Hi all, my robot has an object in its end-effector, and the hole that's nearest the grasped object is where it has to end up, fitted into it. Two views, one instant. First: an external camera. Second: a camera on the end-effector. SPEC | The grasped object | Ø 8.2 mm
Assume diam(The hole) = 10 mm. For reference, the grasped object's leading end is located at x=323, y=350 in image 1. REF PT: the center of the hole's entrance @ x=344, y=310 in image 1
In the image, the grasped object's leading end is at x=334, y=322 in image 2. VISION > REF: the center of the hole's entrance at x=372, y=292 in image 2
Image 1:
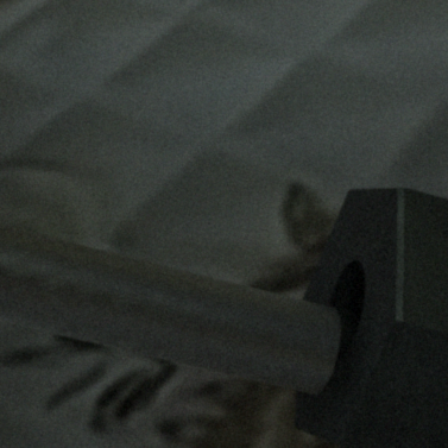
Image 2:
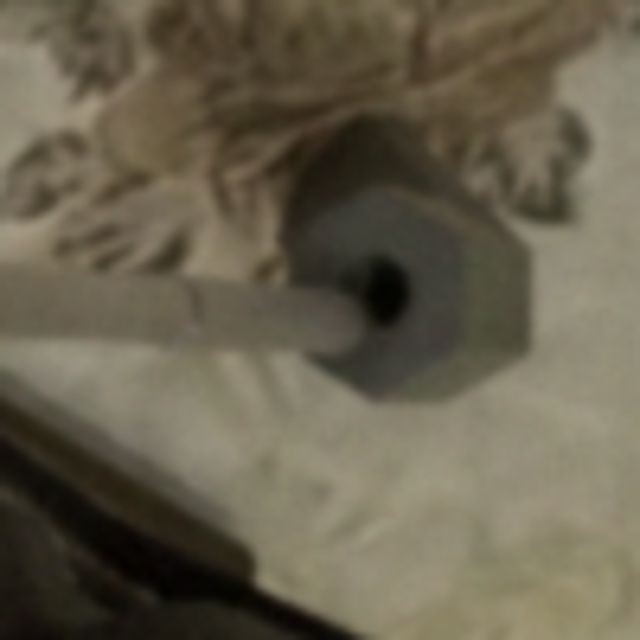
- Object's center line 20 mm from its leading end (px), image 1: x=122, y=302
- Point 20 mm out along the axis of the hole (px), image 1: x=150, y=262
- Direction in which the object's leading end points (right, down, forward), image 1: [0.92, 0.28, 0.28]
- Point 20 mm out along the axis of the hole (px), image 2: x=315, y=284
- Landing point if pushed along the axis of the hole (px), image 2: x=341, y=323
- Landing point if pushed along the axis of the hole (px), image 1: x=348, y=356
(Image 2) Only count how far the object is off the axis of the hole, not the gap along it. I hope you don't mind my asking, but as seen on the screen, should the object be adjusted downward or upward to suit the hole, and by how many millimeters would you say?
Upward, 5 mm
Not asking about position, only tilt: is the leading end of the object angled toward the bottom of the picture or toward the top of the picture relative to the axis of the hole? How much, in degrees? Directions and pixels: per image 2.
0 degrees
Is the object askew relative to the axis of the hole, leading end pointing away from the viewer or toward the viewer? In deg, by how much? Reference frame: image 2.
0 degrees
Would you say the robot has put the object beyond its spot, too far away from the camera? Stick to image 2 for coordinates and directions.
Yes
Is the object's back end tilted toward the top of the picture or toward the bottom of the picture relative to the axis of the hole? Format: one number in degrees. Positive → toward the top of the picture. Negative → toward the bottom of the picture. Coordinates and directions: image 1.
0
